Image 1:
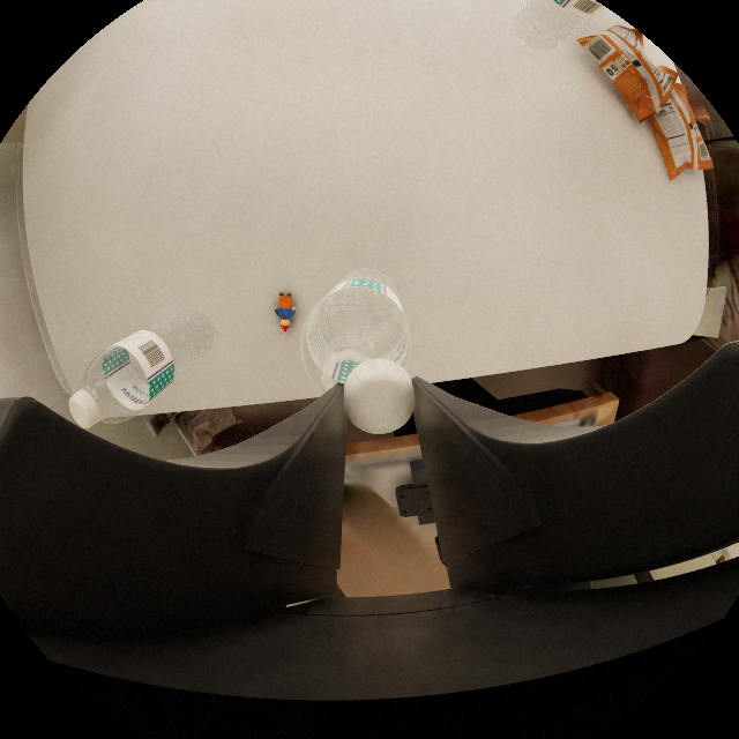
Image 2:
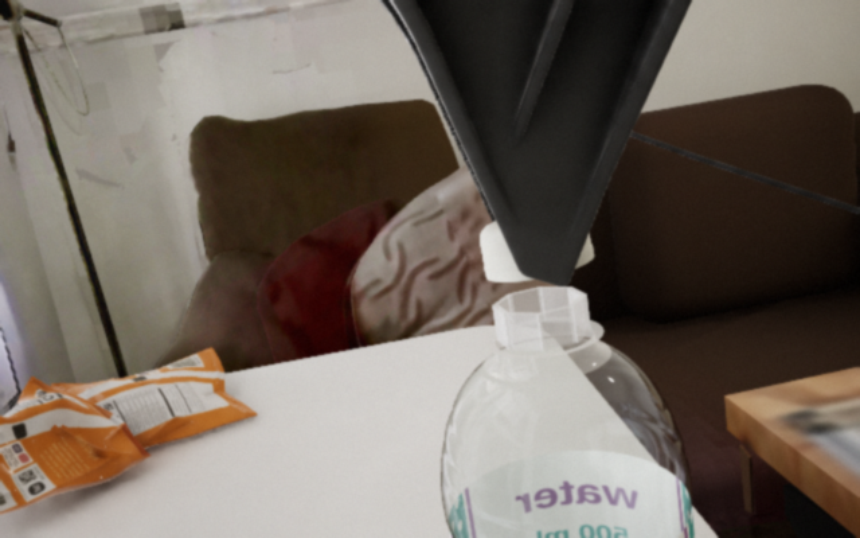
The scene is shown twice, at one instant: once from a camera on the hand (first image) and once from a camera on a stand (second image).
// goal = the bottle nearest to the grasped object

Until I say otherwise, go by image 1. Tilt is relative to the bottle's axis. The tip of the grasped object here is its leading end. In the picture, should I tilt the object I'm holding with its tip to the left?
No

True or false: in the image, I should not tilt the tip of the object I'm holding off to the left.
True

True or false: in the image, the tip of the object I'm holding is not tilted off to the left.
False

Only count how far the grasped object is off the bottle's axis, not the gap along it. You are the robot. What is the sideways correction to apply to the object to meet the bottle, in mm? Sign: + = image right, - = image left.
-13 mm

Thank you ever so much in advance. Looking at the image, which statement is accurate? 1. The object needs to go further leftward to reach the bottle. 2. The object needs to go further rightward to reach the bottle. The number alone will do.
1

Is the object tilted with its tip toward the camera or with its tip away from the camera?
It's tilted 4° with its tip away from the camera.

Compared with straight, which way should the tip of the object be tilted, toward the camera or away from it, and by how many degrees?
Toward the camera, 4°

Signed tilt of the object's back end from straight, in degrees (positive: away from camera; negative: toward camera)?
-4°
